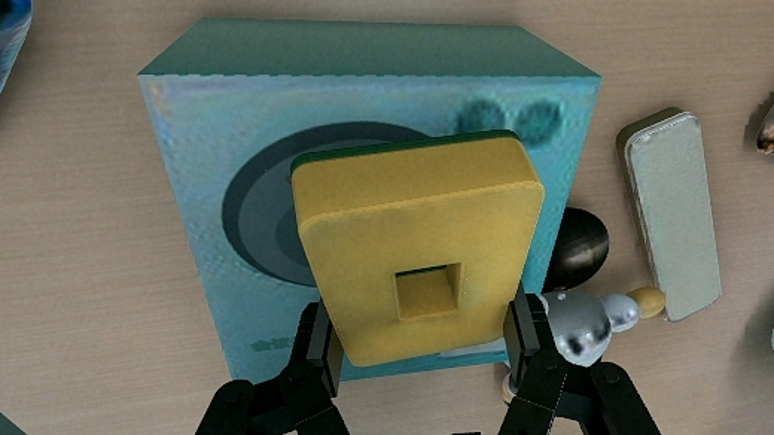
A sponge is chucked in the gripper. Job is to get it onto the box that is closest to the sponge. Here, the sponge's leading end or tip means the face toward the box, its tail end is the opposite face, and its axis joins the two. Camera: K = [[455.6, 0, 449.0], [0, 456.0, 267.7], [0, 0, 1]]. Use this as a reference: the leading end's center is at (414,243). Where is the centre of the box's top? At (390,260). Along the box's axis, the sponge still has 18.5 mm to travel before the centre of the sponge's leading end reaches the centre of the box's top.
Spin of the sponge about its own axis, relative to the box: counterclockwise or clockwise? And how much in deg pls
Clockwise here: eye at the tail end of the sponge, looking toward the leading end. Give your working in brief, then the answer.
Across its leading end, its midline runs from (322,258) to (502,229)
Matched to the box, that would run from (321,252) to (500,234)
So it's rolled about 6° counterclockwise
Answer: 6° counterclockwise
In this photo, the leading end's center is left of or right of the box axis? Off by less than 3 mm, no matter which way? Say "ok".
Right
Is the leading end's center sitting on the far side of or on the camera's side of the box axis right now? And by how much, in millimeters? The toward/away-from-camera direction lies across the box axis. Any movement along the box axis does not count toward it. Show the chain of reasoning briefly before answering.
Leading end at (414,243), box at (390,260)
Gap along the axis ≈ 18.5 mm
Pushed straight on, it lands at (408,216)
Its miss has a component of 38.8 px towards the camera
Scale that way ≈ 2.01 px/mm
Offset = 38.8 / 2.01 = 19.3 mm
Answer: 19.3 mm to the camera's side
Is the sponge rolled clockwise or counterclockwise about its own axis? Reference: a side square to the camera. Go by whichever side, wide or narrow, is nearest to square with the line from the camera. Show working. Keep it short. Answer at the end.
Across its leading end, its midline runs from (322,258) to (502,229)
Square to the camera, that would run from (324,262) to (502,224)
So it's rolled about 5° clockwise
Answer: Clockwise
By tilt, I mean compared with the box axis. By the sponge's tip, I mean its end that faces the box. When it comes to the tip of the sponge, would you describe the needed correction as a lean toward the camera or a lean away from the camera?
Away
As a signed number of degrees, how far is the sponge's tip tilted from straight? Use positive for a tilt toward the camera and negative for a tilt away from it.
+19°
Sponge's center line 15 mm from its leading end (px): (422,277)
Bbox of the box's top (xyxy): [123, 70, 601, 394]
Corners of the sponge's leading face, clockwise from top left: (283,153), (524,122), (488,293), (345,319)
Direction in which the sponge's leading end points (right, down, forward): [-0.22, -0.83, 0.52]
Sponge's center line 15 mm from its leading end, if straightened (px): (421,267)
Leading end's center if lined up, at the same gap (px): (395,288)
